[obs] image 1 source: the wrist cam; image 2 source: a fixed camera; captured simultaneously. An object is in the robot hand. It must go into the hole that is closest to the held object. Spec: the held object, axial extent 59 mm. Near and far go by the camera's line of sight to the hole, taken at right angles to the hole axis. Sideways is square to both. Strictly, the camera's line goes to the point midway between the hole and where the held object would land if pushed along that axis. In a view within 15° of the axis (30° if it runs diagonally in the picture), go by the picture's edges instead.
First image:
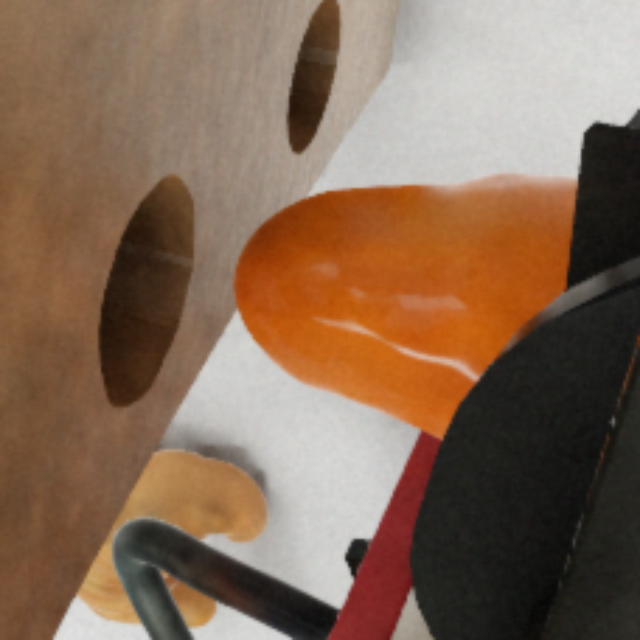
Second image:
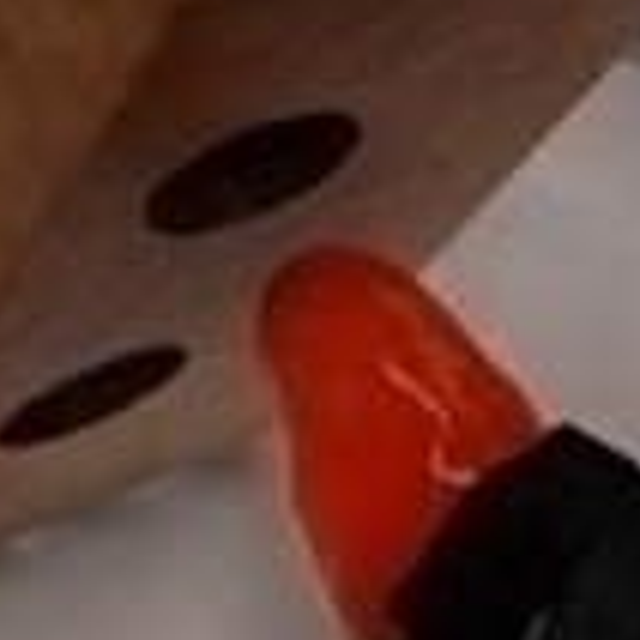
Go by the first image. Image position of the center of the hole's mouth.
(149, 292)

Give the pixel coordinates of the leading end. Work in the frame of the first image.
(235, 271)

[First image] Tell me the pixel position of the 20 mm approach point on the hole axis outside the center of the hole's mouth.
(384, 351)

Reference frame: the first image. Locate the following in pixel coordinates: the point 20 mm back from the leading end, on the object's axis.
(476, 313)

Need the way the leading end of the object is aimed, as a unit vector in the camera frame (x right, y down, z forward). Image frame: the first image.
[-0.97, -0.17, -0.19]

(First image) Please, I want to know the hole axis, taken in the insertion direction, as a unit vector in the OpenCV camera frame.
[-0.97, -0.23, -0.03]

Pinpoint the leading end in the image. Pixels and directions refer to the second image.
(306, 251)

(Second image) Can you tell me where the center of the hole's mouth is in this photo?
(258, 173)

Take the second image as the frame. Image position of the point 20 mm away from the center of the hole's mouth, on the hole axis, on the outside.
(405, 371)

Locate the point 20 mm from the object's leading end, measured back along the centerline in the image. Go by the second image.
(421, 457)

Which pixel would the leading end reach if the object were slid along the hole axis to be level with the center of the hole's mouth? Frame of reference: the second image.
(260, 189)

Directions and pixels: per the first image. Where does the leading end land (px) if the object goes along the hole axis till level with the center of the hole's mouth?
(165, 254)

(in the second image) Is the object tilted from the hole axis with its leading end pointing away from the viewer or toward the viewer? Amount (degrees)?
toward, 6°

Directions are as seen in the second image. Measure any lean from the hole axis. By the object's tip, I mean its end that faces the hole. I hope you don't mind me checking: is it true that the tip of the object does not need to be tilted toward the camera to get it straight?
Yes

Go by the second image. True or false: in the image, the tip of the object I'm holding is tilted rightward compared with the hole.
True

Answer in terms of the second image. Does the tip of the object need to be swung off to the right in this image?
No.

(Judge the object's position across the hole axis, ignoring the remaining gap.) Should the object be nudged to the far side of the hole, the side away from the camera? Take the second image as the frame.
No

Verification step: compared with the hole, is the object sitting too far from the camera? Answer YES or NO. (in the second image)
YES
